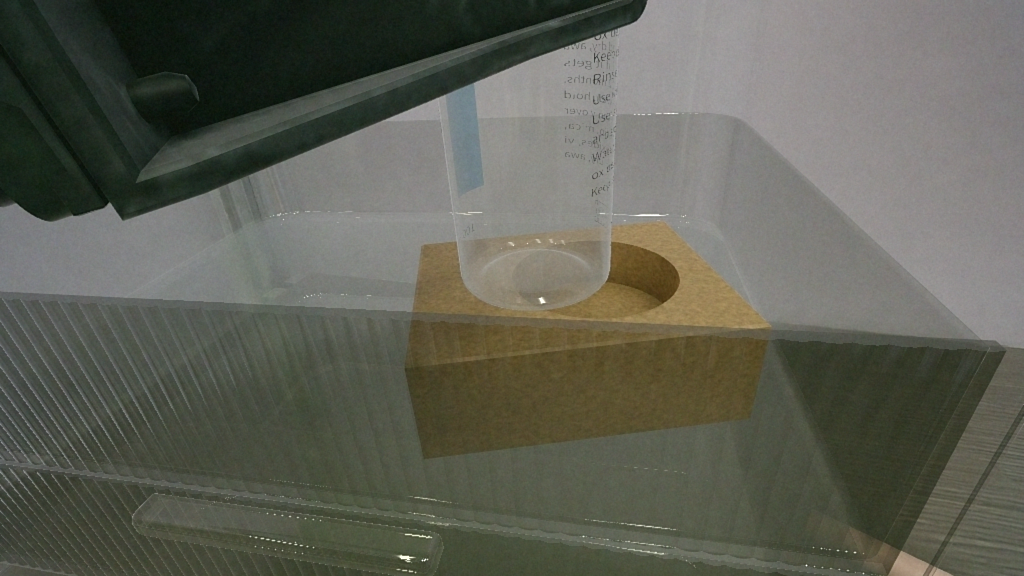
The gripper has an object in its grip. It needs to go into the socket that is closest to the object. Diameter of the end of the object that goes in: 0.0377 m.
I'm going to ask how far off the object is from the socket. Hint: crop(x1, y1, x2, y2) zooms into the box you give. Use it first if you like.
crop(240, 0, 760, 520)
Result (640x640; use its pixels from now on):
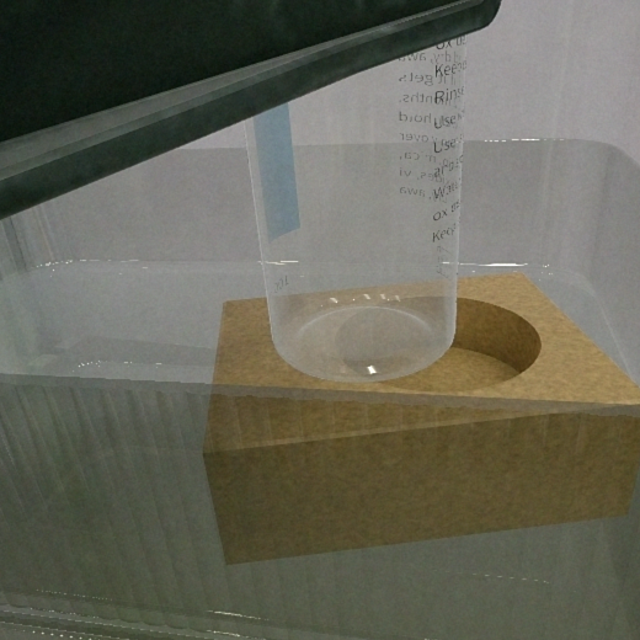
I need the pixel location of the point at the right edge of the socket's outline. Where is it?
x=539, y=335
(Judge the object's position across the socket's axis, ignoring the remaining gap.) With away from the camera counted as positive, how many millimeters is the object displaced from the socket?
-4 mm
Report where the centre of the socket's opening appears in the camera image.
x=435, y=337
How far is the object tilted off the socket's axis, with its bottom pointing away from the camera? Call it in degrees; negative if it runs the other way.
1
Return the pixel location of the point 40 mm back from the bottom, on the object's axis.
x=354, y=140
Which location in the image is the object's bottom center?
x=363, y=339
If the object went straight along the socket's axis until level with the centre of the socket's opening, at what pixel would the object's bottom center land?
x=363, y=347
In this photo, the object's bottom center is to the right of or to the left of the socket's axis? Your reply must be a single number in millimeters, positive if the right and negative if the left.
-15
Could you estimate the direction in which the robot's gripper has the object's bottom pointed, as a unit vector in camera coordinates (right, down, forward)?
[0.06, 0.86, 0.50]
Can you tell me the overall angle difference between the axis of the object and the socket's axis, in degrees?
1°
